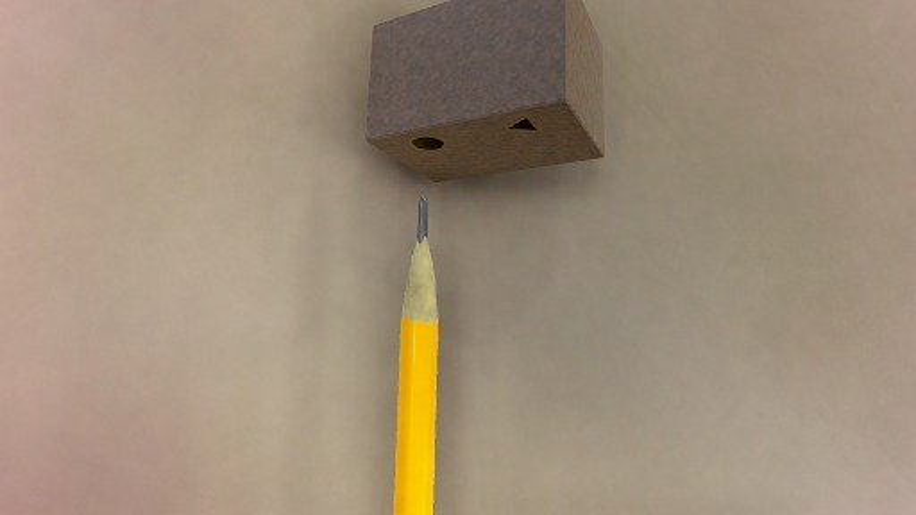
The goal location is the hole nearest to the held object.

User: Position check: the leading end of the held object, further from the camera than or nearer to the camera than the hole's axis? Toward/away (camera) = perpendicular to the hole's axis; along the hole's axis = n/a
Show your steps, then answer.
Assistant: Leading end at (423, 196), hole at (427, 143)
Gap along the axis ≈ 15.1 mm
Pushed straight in, it lands at (426, 129)
Its miss has a component of 14.1 px nearer to the camera
Scale that way ≈ 1.83 px/mm
Offset = 14.1 / 1.83 = 7.7 mm
Answer: nearer
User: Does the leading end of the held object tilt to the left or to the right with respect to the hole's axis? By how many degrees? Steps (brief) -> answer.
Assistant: Leading end at (423, 196)
50 mm back along its center line: (415, 445)
If it were straight, that would be at (412, 445)
The difference has a component of 3.0 px to the right
At about 5.19 px/mm, that's 3.0 / 5.19 = 0.6 mm
Its tail end leans asin(0.6 / 50) = 1° that way, so its leading end points to the left
Answer: left, 1°
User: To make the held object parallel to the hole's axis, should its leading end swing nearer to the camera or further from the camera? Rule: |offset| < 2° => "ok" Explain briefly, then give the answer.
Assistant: Leading end at (423, 196)
50 mm back along its center line: (415, 445)
If it were straight, that would be at (412, 445)
The difference has a component of 0.2 px further from the camera
At about 0.82 px/mm, that's 0.2 / 0.82 = 0.2 mm
Its tail end leans asin(0.2 / 50) = 0° that way
Answer: ok
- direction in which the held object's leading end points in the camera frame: [0.02, -0.98, 0.18]
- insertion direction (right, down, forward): [0.03, -0.98, 0.19]
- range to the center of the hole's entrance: 12.6 cm
